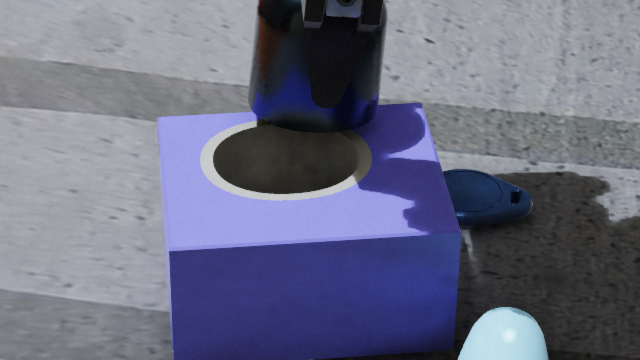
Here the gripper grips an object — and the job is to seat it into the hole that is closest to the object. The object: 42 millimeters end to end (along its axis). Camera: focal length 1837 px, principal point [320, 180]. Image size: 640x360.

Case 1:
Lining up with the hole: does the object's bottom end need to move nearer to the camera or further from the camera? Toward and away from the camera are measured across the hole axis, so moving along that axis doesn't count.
Nearer

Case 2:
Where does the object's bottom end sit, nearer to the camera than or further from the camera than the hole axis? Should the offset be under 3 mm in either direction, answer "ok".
Further

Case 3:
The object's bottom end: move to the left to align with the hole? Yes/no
Yes

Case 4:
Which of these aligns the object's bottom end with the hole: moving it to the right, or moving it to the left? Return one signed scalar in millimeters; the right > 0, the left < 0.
-7.4

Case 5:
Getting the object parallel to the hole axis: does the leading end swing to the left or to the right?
Right

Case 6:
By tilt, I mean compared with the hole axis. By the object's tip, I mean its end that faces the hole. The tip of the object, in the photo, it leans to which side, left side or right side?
left
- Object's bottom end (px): [312, 103]
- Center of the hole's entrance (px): [286, 157]
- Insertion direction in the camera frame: [-0.01, 0.82, 0.57]
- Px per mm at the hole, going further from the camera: 2.0
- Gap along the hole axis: 6.1 mm
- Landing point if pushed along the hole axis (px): [312, 121]
